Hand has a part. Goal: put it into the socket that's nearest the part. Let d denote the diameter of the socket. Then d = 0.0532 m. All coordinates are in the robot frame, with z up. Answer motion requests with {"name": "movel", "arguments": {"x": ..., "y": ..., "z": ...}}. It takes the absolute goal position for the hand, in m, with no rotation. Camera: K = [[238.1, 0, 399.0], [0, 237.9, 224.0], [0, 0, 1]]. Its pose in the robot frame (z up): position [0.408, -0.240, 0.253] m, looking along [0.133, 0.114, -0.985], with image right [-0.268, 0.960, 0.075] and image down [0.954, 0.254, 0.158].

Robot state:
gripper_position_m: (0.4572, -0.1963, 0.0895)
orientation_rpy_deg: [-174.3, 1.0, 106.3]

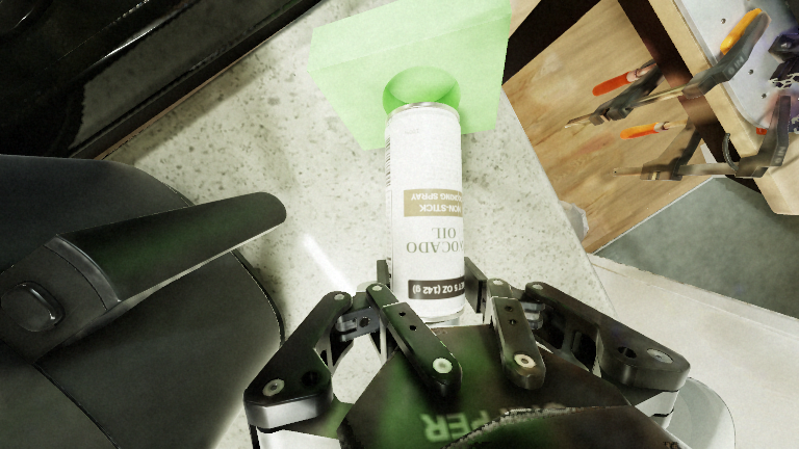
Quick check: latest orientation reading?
[-174.3, 1.0, 106.3]
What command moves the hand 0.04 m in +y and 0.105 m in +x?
{"name": "movel", "arguments": {"x": 0.5622, "y": -0.1563, "z": 0.0895}}
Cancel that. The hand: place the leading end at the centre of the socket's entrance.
{"name": "movel", "arguments": {"x": 0.4452, "y": -0.2005, "z": 0.0900}}
